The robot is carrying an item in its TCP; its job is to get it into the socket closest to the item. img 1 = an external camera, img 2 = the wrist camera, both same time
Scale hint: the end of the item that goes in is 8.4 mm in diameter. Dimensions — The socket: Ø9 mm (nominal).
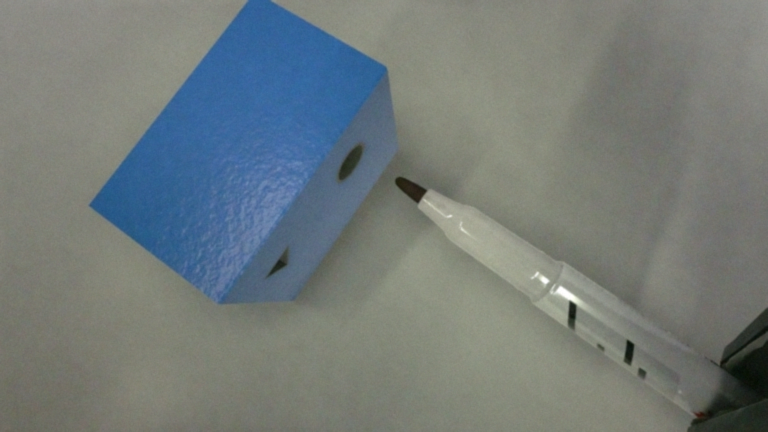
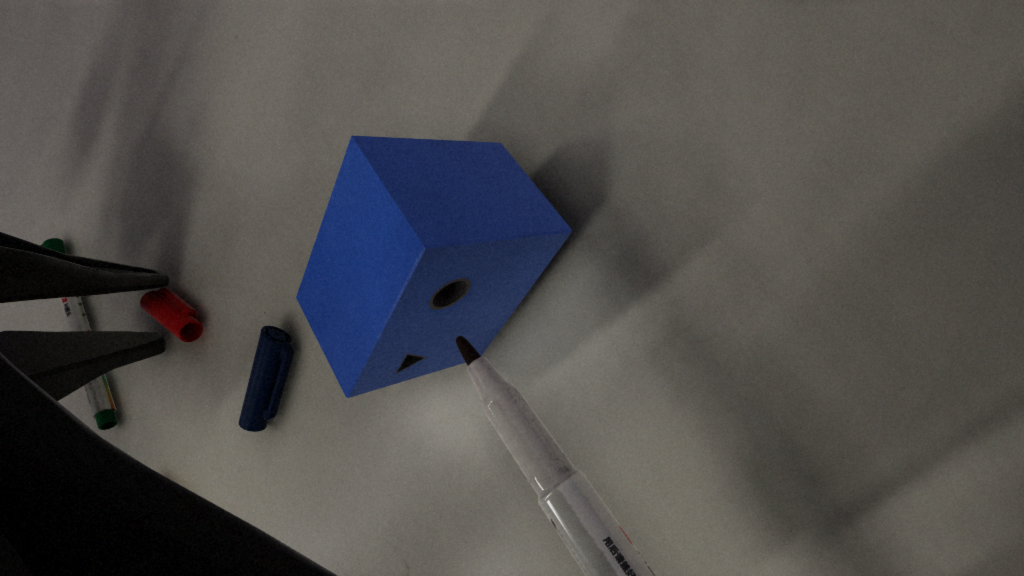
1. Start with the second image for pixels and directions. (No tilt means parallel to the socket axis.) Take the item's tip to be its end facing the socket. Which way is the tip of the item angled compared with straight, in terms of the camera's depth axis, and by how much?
Toward the camera, 4°
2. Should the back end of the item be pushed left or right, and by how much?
Left, 2°
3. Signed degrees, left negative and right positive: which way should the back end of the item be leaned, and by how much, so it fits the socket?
-2°
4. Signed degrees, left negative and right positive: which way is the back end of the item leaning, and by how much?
+2°
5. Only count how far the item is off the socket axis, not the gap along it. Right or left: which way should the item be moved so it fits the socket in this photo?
right
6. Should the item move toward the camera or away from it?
away
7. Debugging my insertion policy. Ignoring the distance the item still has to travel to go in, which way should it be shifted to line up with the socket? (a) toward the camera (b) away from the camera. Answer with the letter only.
b
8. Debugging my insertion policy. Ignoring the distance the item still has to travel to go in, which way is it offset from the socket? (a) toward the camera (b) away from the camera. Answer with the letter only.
a
